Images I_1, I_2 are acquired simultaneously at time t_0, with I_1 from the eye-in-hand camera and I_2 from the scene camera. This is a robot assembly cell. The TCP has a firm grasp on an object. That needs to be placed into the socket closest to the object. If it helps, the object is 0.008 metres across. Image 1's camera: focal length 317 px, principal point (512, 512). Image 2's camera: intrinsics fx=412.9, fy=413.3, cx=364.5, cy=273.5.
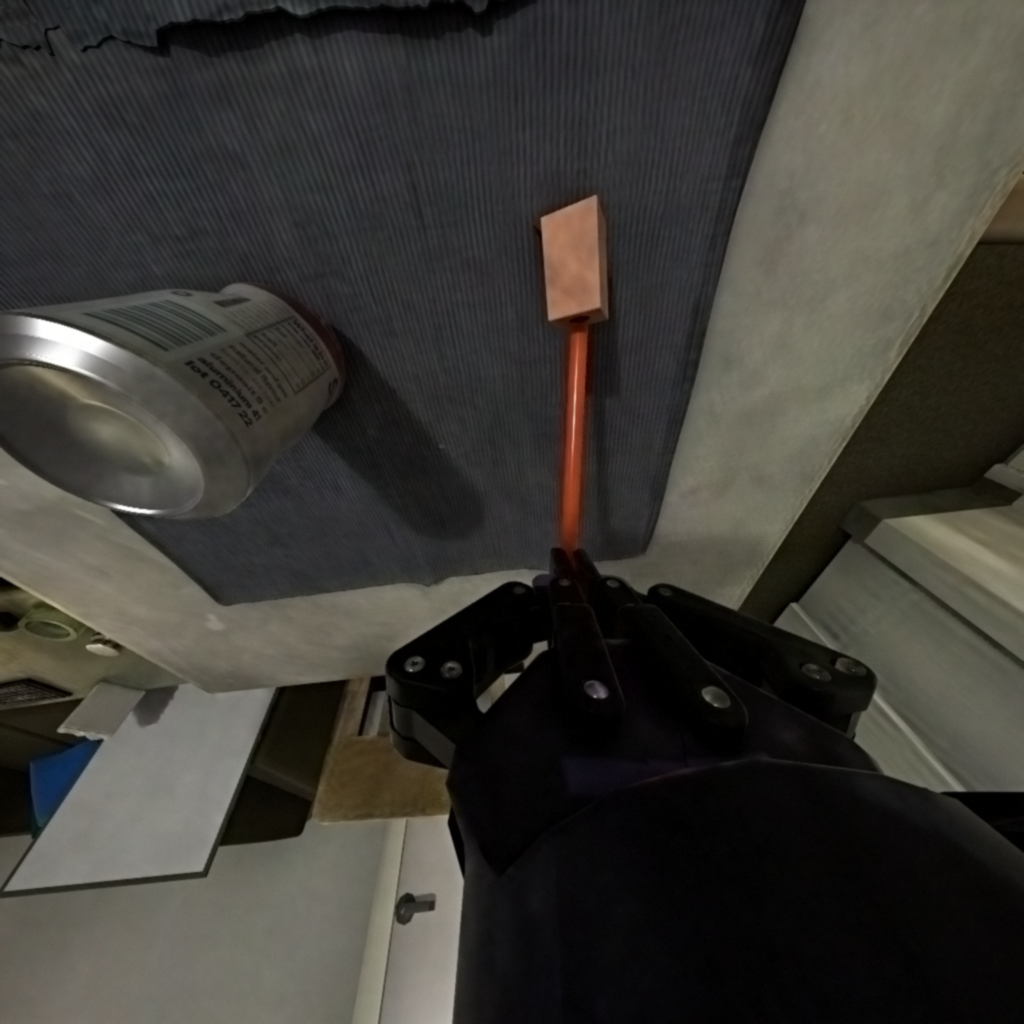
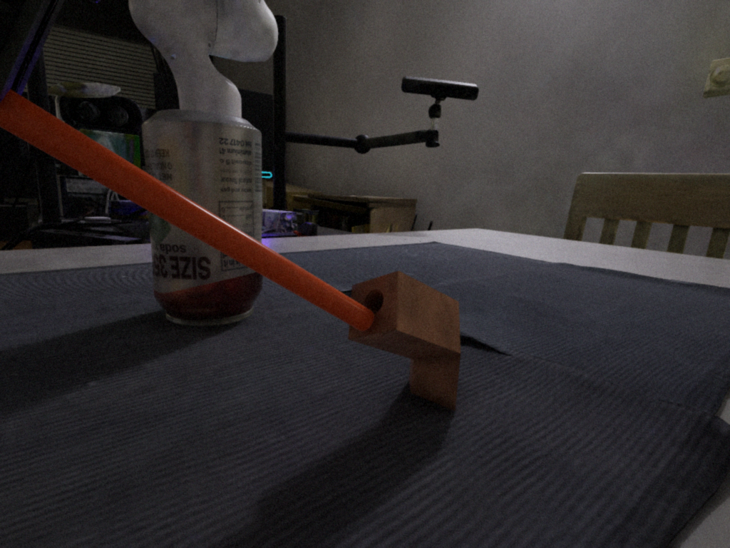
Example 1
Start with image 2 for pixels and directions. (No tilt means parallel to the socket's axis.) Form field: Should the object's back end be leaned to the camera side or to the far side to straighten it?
The back end should be leaned 8.0° to the camera side.
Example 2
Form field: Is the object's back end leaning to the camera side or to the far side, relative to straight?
The back end leans 8.0° to the far side.
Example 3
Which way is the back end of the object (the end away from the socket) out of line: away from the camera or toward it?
Away from the camera
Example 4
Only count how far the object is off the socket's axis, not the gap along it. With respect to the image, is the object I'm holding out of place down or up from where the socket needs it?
down
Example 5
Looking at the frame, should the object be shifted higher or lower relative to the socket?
Higher
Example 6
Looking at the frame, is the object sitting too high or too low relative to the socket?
Too low
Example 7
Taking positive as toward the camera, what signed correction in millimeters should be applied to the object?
-1.4 mm
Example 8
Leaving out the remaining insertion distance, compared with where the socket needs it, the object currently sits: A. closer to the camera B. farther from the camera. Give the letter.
A
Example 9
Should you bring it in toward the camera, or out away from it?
Out away from it
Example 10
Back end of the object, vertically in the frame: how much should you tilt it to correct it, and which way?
8.4°, down
